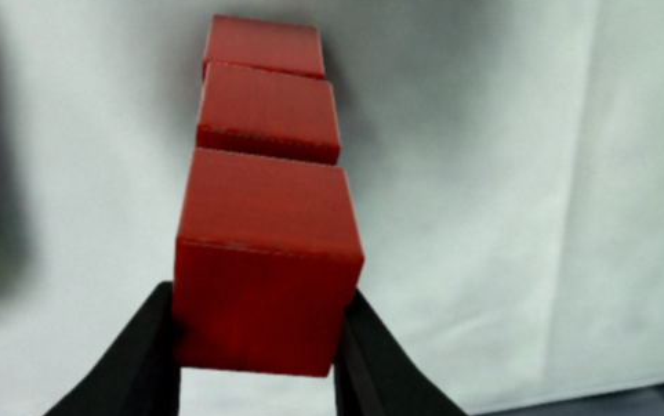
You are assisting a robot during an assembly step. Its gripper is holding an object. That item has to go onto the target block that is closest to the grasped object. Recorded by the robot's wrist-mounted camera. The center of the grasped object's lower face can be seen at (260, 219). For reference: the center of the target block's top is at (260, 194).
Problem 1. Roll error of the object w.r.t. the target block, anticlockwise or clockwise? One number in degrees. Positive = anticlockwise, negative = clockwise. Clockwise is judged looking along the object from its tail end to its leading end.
1

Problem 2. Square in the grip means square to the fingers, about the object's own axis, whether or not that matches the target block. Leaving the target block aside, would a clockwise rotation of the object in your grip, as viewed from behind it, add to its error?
Yes

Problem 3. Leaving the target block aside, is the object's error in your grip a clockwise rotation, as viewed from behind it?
Yes

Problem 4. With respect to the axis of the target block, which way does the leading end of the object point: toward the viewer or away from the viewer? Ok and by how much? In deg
Away, 5°

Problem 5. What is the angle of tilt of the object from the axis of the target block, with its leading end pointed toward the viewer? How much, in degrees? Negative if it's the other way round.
-5

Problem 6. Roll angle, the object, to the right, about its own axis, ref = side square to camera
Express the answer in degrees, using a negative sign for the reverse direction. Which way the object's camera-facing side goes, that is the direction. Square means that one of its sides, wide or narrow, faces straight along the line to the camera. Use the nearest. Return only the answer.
8
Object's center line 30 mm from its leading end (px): (260, 313)
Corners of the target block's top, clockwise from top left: (196, 123), (343, 146), (312, 253), (186, 237)
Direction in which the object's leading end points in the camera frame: [-0.06, -0.63, 0.77]
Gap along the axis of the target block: 9 mm
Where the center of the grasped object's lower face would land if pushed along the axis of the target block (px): (261, 194)
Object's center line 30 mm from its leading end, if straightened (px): (258, 323)
